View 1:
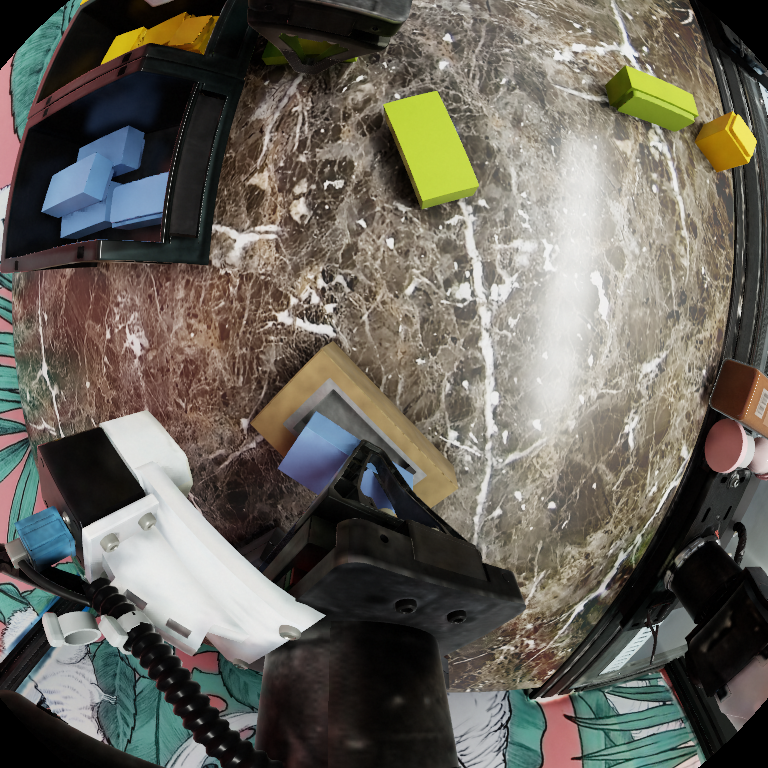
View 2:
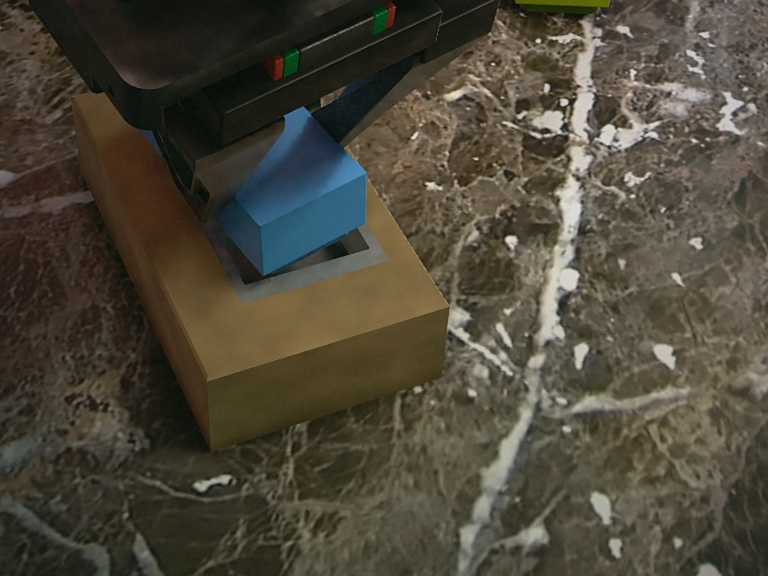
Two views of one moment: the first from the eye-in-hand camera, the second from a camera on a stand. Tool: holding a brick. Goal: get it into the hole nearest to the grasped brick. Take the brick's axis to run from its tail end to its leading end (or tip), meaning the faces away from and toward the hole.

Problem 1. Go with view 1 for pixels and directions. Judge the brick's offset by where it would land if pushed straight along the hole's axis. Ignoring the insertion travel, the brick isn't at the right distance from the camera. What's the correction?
Bring it closer to the camera.

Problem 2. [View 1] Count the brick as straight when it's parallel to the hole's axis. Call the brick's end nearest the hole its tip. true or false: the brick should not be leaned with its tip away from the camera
false

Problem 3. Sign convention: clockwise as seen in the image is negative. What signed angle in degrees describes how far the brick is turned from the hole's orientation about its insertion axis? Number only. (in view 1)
11

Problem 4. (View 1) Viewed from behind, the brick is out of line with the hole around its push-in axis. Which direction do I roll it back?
Clockwise

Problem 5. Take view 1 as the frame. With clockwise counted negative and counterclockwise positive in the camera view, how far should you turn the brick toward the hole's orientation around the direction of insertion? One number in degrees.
-11°
